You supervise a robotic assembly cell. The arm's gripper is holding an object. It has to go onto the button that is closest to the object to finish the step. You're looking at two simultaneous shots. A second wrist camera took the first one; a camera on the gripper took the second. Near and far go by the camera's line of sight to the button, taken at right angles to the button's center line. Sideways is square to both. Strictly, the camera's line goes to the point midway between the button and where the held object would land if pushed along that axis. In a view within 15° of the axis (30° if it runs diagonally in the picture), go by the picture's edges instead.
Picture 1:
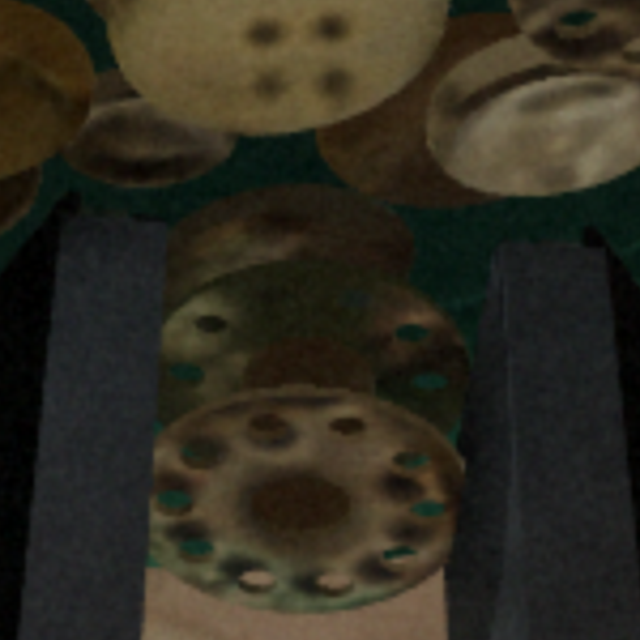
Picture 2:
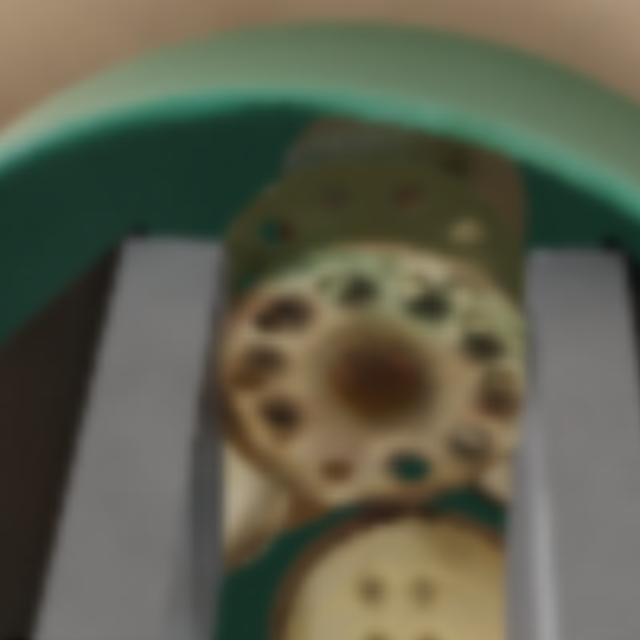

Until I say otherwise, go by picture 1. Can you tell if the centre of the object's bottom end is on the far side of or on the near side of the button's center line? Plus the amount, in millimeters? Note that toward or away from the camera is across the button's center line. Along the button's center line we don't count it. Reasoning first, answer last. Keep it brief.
Picture 1: leading end at (308, 371), button at (284, 283)
Picture 2: leading end at (372, 284), button at (398, 217)
Let g be the gap along the axis, d the offset away from picture 1's camera, and s the offset to the right in picture 1
s ≈ 0.7 mm
In picture 1 it looks 5.8 mm out along the axis: 0.85 g + 0.52 d = 5.8
In picture 2 it looks 4.7 mm out along the axis: 0.38 g - 0.8 d + 0.46 s = 4.7
Solving: g = 7.9 mm, d = -1.7 mm
Answer: near side, 1.7 mm
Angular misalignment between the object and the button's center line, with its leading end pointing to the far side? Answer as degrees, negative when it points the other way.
+14
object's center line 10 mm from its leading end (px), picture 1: (308, 492)
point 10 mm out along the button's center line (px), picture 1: (304, 416)
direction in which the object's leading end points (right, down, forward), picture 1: [-0.02, -0.64, 0.77]
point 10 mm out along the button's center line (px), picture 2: (374, 270)
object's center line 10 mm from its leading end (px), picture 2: (368, 376)
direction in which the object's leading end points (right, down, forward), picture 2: [-0.08, -0.44, 0.89]
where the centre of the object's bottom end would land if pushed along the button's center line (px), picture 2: (391, 241)
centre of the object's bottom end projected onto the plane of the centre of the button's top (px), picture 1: (292, 267)
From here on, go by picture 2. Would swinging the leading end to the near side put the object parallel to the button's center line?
no
